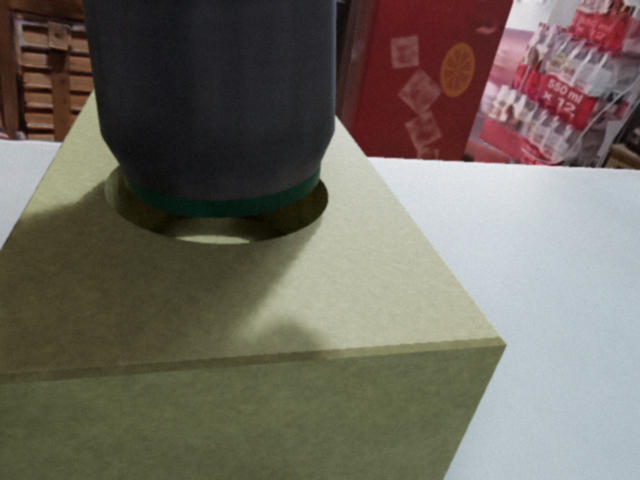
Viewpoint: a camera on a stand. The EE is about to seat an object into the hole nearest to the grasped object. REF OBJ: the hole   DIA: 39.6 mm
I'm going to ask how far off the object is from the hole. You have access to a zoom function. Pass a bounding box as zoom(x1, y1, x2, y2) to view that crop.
zoom(10, 0, 400, 390)
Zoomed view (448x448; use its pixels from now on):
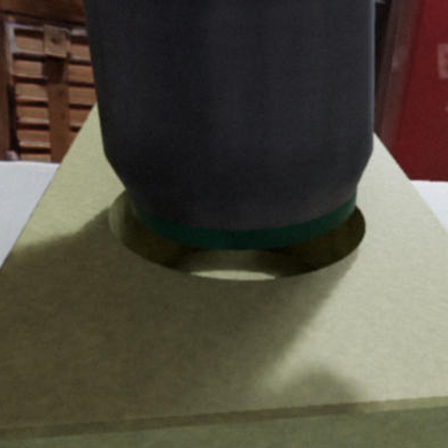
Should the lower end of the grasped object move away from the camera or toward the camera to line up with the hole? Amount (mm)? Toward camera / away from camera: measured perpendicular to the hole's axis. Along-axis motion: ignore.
0 mm
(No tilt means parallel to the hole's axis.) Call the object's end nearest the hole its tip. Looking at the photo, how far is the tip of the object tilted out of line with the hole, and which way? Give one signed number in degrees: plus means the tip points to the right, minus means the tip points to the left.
5°
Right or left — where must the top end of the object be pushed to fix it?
It must be pushed to the right.
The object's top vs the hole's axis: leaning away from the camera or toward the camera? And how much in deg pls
0°
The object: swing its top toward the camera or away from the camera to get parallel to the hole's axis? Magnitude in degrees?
0°
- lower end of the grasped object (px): [247, 194]
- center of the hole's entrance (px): [243, 211]
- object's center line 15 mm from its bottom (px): [241, 98]
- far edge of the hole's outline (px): [245, 165]
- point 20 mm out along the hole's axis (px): [246, 84]
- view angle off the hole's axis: 64°
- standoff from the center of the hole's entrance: 3 mm
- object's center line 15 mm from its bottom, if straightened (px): [250, 98]
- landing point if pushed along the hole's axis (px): [247, 210]
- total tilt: 5°
